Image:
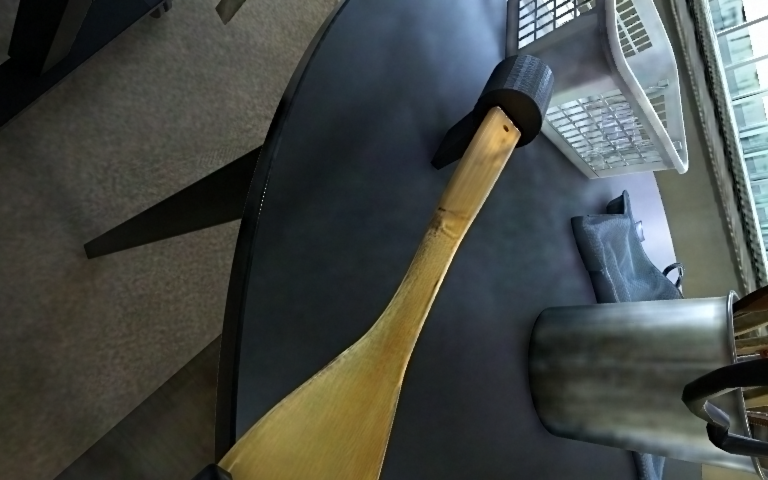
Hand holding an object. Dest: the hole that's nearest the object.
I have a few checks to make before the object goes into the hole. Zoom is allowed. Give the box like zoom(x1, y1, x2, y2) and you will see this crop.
zoom(430, 100, 590, 260)
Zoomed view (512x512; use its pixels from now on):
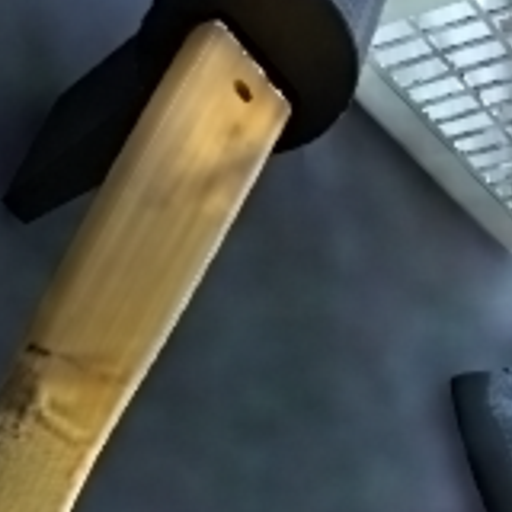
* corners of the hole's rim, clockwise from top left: [180, 32], [220, 4], [305, 100], [264, 125]
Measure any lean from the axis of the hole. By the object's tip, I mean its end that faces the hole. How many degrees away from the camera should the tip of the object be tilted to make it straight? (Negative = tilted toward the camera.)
-4°
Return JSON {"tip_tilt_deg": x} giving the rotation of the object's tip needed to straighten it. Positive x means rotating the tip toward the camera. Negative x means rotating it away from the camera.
{"tip_tilt_deg": 4}
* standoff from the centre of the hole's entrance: 1 mm
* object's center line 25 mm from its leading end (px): [209, 131]
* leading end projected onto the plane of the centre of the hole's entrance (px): [242, 66]
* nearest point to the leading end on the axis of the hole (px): [241, 69]
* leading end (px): [241, 69]
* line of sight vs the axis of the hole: 35 degrees
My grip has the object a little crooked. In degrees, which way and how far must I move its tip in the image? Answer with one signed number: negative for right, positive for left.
2°
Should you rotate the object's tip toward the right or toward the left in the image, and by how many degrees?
Toward the left, 2°
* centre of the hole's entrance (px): [243, 66]
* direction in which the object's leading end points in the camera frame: [0.43, -0.66, 0.62]
